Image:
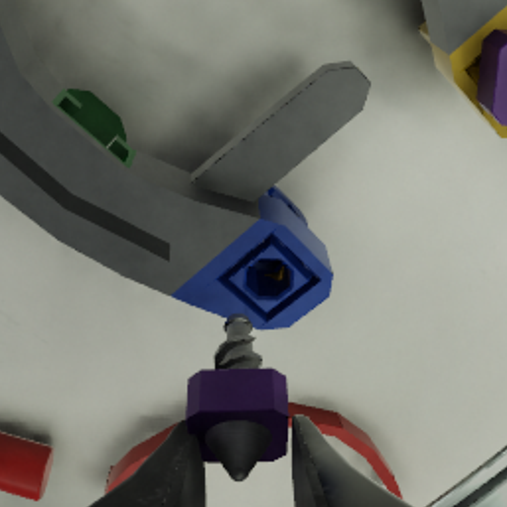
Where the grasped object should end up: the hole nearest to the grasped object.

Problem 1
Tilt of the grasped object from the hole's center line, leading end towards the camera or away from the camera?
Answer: towards
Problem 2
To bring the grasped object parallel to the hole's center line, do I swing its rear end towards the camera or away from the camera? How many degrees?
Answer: towards, 12°
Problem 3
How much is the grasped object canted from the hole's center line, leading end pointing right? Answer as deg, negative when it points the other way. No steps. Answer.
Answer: 1
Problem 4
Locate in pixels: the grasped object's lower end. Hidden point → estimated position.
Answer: (237, 319)
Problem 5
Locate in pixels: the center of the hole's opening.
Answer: (268, 279)
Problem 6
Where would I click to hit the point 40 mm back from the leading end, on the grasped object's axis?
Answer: (238, 462)
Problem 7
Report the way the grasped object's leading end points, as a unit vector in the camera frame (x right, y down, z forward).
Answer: [0.01, -0.73, 0.68]
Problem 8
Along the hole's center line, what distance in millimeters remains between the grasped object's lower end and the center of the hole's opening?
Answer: 18.2 mm
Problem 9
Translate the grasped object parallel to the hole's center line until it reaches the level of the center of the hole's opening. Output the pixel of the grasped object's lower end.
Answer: (237, 279)
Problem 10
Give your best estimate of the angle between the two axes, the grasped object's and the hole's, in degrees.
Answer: 12°
